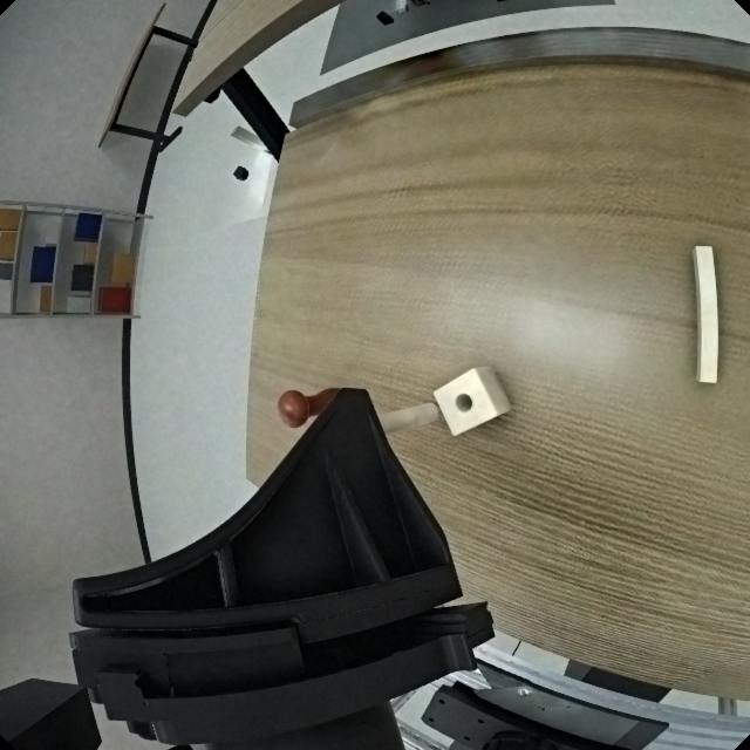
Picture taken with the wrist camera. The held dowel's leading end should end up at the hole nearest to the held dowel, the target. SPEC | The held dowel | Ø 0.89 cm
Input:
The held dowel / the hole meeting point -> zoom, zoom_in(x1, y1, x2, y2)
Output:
zoom_in(360, 340, 510, 490)
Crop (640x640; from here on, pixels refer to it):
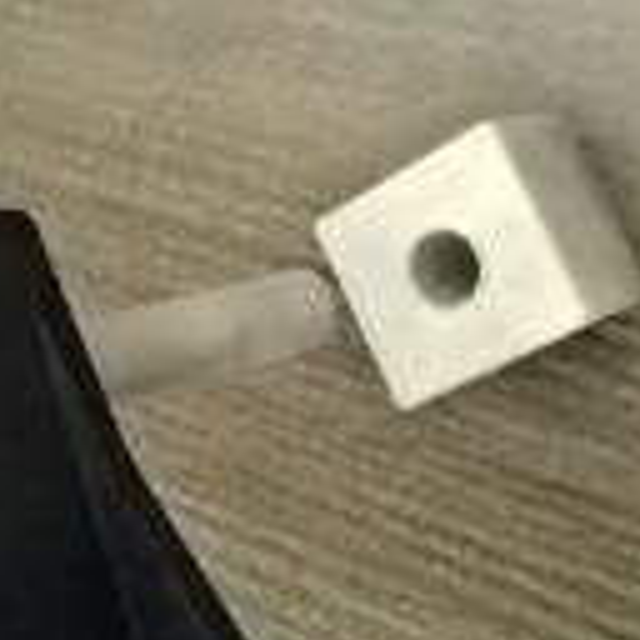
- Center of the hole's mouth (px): (443, 269)
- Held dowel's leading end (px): (306, 307)
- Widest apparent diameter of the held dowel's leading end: 81 px
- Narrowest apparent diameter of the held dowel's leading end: 57 px
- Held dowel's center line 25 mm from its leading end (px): (132, 354)
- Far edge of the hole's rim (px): (409, 279)
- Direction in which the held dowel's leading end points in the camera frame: [0.79, -0.12, 0.60]
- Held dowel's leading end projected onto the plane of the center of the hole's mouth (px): (442, 268)
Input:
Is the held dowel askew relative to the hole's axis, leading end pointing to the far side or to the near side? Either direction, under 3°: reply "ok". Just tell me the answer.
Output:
Near side
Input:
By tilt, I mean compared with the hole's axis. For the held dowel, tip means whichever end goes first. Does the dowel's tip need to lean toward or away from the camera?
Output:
It needs to lean away from the camera.
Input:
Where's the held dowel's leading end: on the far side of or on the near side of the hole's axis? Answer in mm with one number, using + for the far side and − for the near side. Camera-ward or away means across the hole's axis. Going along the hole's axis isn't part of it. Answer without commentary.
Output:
0.1
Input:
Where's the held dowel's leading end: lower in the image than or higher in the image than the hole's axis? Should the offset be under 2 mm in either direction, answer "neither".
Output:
neither
